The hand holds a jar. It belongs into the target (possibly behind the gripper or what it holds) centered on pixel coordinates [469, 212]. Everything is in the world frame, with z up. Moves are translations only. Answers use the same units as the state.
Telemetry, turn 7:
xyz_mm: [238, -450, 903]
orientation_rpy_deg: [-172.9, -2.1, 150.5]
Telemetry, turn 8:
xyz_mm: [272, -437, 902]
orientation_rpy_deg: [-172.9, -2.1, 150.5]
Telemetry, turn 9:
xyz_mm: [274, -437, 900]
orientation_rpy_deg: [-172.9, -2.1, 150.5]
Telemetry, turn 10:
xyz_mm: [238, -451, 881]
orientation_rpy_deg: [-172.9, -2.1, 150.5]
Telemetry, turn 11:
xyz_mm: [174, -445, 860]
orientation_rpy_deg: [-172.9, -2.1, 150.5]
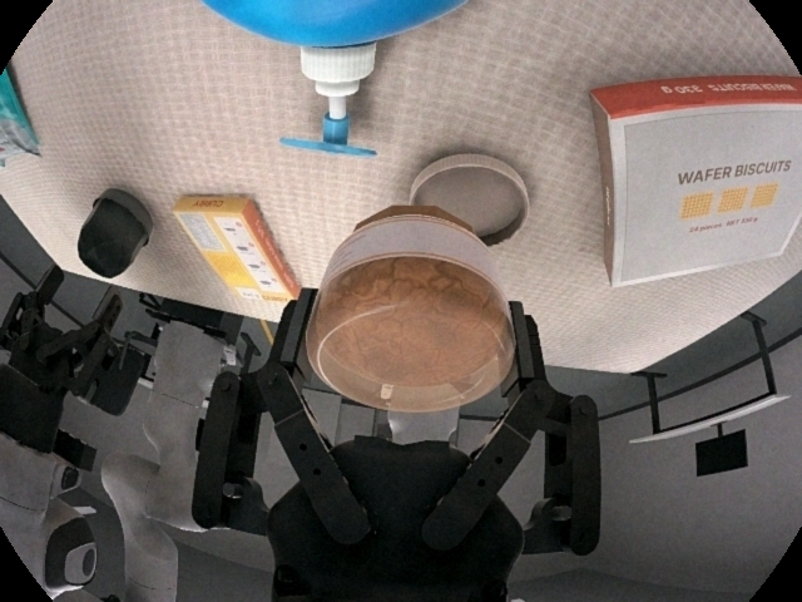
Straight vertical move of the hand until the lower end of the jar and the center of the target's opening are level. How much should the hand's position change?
[0, 0, -63]
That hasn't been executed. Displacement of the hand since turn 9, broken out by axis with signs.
[-100, -8, -40]
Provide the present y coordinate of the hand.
-445
